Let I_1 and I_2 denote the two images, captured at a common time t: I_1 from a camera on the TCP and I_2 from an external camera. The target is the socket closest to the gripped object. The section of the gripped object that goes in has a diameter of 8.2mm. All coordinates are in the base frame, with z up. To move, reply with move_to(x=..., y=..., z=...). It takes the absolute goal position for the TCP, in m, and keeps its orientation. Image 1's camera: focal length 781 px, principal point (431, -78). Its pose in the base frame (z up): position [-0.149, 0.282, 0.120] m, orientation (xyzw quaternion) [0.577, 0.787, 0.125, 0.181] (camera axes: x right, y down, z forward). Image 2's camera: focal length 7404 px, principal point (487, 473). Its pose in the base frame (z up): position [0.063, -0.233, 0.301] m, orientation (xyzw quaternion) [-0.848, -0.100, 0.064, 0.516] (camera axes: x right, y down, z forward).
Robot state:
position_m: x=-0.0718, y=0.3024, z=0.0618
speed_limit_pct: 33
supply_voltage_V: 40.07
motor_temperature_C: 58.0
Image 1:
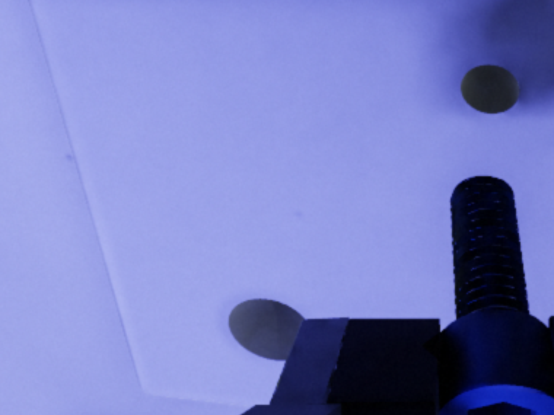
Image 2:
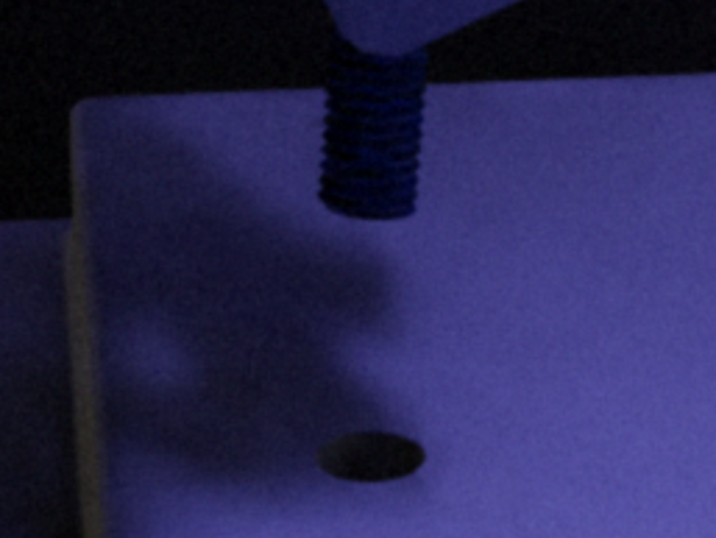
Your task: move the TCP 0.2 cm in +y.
move_to(x=-0.0718, y=0.3044, z=0.0618)
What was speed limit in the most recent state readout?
33%
